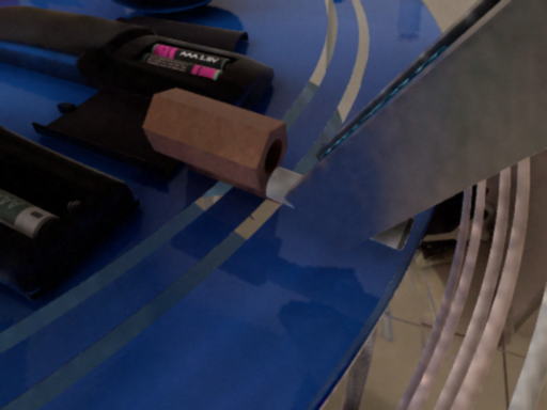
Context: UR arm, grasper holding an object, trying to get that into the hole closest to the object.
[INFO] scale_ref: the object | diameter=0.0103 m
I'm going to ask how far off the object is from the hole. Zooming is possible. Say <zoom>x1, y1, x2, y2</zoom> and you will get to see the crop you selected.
<zoom>190, 100, 320, 230</zoom>
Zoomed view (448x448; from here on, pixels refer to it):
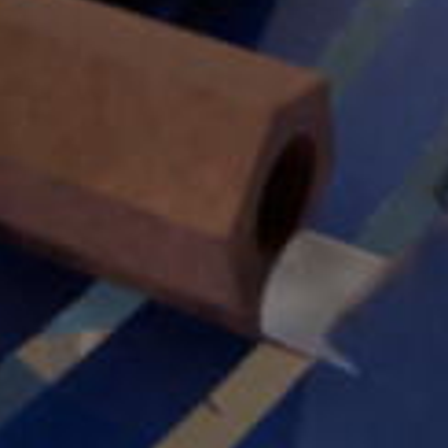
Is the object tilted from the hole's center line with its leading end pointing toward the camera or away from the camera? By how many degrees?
toward, 1.3 deg
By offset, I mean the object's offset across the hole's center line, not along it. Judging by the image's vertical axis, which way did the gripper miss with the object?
Down
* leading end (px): [274, 278]
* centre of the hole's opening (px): [285, 195]
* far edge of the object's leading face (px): [291, 283]
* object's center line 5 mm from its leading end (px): [323, 297]
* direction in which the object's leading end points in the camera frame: [-0.89, -0.36, 0.29]
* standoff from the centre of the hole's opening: 1.9 mm
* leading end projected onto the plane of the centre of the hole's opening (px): [256, 271]
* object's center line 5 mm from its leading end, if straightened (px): [323, 296]
